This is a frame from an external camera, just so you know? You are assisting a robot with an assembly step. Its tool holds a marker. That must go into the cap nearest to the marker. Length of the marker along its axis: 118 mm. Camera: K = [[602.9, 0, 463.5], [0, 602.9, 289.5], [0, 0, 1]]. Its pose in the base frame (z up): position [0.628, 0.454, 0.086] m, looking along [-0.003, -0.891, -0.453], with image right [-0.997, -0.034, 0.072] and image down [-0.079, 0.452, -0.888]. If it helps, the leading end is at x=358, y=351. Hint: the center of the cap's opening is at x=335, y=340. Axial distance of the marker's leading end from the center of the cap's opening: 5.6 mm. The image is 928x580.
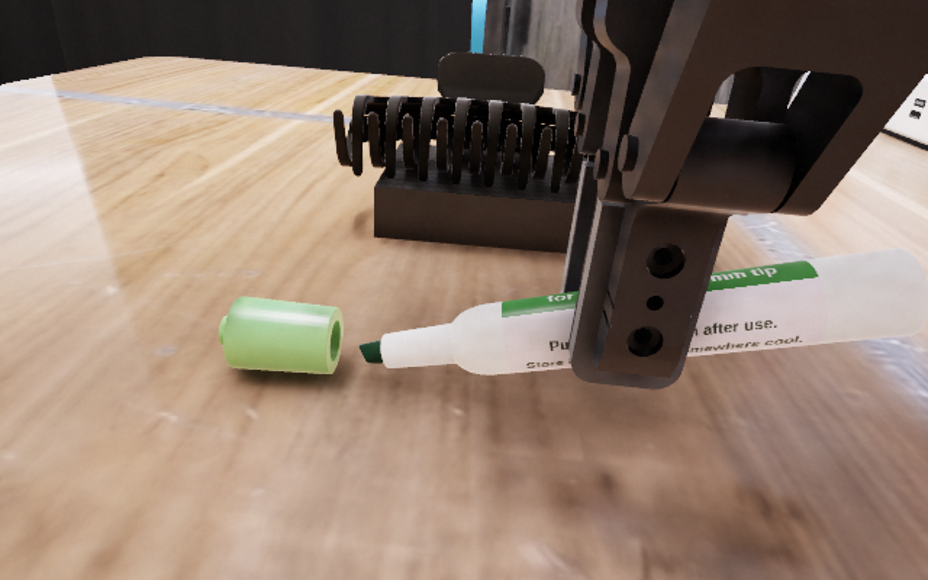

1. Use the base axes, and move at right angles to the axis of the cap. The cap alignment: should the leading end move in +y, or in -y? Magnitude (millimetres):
-y, 0.6 mm
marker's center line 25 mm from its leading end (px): x=462, y=338

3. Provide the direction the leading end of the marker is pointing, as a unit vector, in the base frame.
[0.97, -0.04, -0.25]

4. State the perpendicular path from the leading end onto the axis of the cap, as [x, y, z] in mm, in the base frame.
[0.0, -0.6, 1.9]

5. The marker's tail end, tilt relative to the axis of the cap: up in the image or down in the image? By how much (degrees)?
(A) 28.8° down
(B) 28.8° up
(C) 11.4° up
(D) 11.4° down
C

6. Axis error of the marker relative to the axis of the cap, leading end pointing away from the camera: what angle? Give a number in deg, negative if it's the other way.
+8.0
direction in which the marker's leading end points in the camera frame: [-0.98, 0.13, 0.14]
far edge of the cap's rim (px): x=339, y=341
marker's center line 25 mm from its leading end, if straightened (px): x=464, y=360
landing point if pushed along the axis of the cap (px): x=334, y=348
